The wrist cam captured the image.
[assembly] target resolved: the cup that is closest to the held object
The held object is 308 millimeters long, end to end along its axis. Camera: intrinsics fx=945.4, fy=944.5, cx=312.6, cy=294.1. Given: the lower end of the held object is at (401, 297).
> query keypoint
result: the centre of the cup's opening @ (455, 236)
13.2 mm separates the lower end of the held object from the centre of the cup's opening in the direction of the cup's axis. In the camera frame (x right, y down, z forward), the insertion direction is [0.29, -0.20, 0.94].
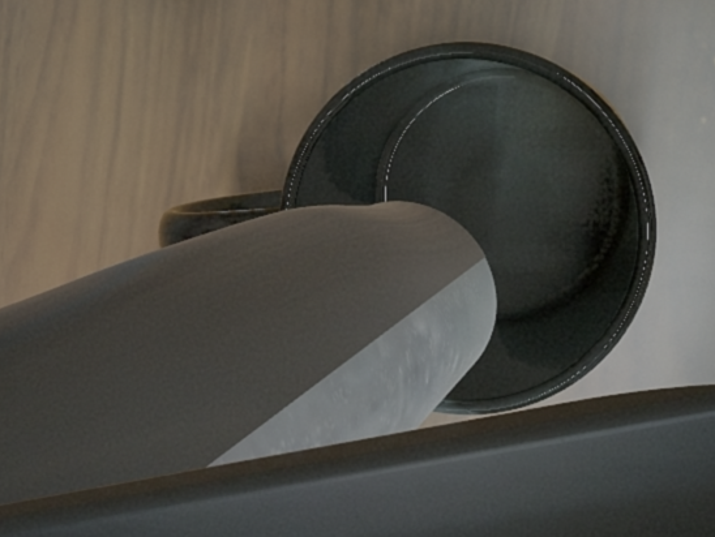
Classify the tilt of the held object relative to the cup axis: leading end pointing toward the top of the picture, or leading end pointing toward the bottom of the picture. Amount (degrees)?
1° up
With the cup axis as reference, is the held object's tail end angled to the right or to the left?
Left
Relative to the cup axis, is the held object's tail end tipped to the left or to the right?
Left
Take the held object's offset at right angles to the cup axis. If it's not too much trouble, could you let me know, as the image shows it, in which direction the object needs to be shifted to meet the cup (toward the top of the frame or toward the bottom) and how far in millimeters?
Toward the top of the frame, 13 mm
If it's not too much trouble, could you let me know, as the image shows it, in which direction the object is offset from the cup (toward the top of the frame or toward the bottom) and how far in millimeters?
Toward the bottom of the frame, 13 mm
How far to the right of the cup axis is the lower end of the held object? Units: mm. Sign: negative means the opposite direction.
-10
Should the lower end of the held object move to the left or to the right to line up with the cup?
Right
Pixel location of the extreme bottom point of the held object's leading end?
(400, 389)
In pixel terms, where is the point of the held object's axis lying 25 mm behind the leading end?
(364, 322)
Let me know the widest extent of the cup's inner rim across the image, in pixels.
352
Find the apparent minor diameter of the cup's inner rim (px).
345
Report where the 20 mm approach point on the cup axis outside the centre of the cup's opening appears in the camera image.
(442, 249)
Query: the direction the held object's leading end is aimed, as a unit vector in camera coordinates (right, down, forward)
[0.40, -0.21, 0.89]
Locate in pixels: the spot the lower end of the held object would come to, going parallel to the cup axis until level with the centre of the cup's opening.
(412, 286)
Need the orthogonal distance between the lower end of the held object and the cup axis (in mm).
17
